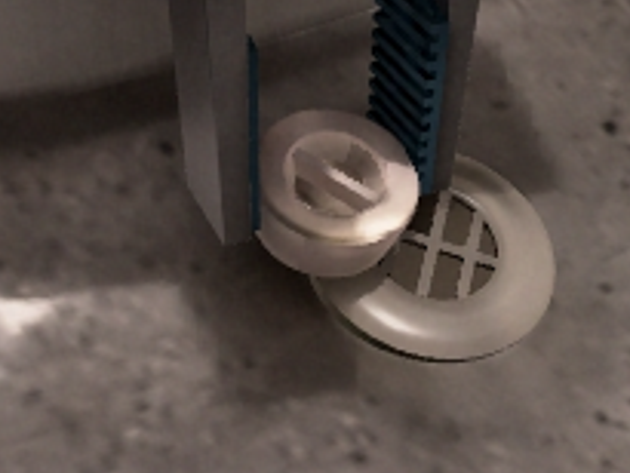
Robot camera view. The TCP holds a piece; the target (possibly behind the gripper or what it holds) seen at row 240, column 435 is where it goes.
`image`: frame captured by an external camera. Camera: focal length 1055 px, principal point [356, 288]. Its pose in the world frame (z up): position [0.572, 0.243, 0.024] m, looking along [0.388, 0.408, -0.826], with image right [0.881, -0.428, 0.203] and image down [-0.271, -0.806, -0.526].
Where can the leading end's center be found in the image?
[323, 217]

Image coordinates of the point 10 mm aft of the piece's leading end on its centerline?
[331, 190]

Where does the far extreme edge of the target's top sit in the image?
[464, 155]

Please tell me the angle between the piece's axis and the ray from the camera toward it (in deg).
36

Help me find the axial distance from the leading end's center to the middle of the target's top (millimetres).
1.4

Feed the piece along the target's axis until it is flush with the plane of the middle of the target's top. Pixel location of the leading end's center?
[321, 221]

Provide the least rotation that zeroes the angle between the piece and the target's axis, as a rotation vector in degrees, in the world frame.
[-1, 1, 0]

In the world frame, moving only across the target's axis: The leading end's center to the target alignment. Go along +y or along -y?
-y

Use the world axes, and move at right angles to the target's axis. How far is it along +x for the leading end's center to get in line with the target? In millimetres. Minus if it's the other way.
22.5
